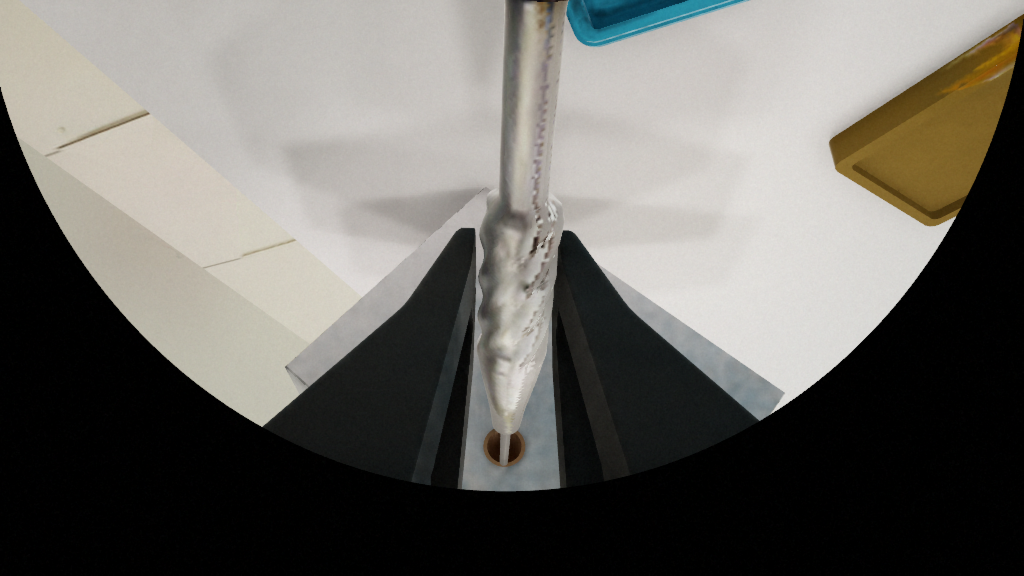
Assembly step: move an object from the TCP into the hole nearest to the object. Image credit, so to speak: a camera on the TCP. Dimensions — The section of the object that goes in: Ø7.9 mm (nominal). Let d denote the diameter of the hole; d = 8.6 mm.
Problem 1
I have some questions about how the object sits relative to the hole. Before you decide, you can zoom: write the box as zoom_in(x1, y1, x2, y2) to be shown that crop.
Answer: zoom_in(420, 400, 560, 540)
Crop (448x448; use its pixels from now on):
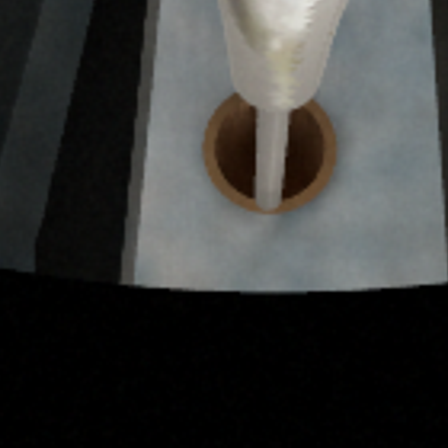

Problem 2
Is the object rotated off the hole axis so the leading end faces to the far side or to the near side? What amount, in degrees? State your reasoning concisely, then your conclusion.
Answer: Leading end at (267, 198)
20 mm back along its center line: (276, 57)
If it were straight, that would be at (274, 106)
The difference has a component of 51.7 px to the far side
At about 13.65 px/mm, that's 51.7 / 13.65 = 3.8 mm
Its tail end leans asin(3.8 / 20) = 11° that way, so its leading end points to the near side
So: Near side, 11°

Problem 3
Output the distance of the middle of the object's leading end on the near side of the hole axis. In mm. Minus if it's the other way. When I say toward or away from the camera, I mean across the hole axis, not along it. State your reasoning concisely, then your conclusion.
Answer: Leading end at (267, 198), hole at (269, 147)
Gap along the axis ≈ 2.2 mm
Pushed straight in, it lands at (267, 207)
Its miss has a component of 60.0 px to the near side
Scale that way ≈ 12.51 px/mm
Offset = 60.0 / 12.51 = 4.8 mm
So: 4.8

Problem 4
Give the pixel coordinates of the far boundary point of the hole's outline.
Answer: (273, 95)

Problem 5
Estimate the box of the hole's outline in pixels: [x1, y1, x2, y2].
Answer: [215, 95, 324, 201]

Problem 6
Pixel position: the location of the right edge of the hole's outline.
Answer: (325, 151)

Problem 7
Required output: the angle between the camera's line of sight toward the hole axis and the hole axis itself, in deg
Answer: 19°
